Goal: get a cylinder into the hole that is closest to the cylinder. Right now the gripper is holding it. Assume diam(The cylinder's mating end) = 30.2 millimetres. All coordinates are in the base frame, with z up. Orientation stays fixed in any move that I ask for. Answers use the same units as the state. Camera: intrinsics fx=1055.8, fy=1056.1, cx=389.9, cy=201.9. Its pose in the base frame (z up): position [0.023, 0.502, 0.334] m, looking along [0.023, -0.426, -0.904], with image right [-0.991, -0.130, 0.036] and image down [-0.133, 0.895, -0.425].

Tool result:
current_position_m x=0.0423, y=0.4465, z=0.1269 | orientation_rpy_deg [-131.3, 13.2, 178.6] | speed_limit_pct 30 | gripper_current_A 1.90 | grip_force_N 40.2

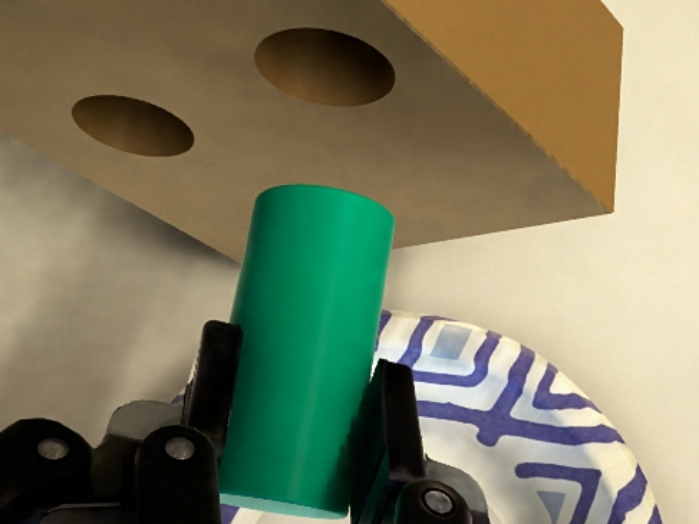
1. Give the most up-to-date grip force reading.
40.2 N
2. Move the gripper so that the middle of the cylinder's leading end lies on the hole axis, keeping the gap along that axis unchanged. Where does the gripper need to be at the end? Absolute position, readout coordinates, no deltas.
x=0.0478, y=0.4465, z=0.1307
